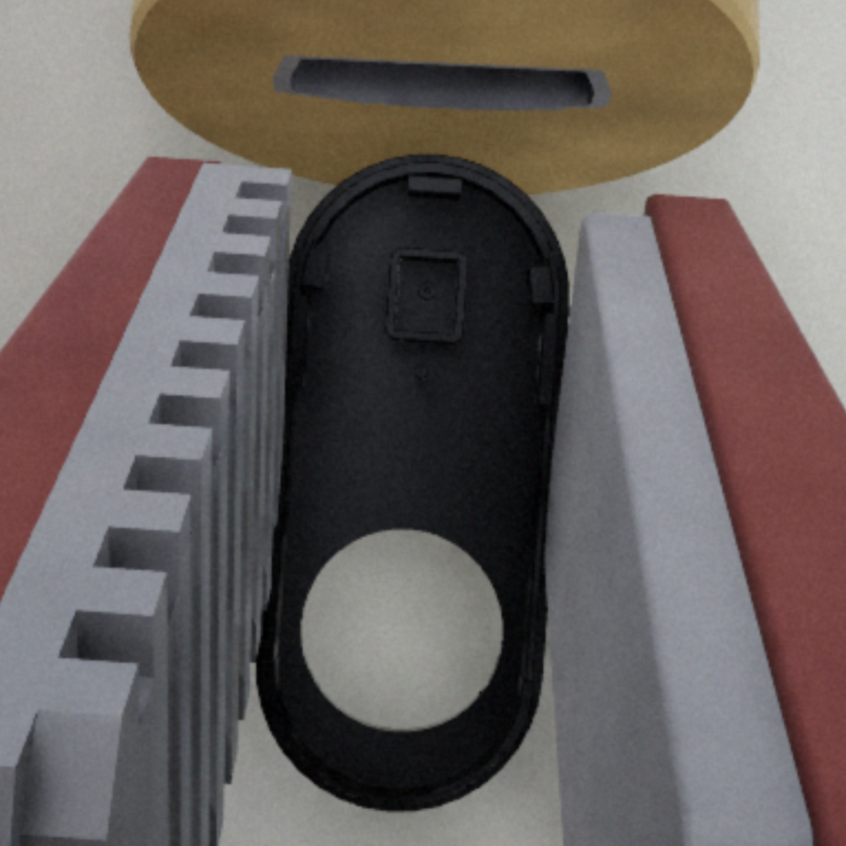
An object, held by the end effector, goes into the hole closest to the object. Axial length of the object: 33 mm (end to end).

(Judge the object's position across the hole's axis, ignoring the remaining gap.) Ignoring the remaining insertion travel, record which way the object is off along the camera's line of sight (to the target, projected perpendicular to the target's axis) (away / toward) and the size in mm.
Toward, 1.6 mm
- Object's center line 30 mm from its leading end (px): (392, 756)
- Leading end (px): (437, 154)
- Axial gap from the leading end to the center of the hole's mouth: 4.4 mm
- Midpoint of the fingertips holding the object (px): (422, 370)
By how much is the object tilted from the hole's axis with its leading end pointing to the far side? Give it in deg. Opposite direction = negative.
-13
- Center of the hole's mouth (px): (442, 86)
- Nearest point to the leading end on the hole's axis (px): (438, 166)
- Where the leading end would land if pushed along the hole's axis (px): (441, 72)
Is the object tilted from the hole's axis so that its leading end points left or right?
Right
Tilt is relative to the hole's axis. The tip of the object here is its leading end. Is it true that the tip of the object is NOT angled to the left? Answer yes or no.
yes
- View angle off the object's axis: 80°
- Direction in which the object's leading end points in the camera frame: [0.08, -1.00, 0.02]
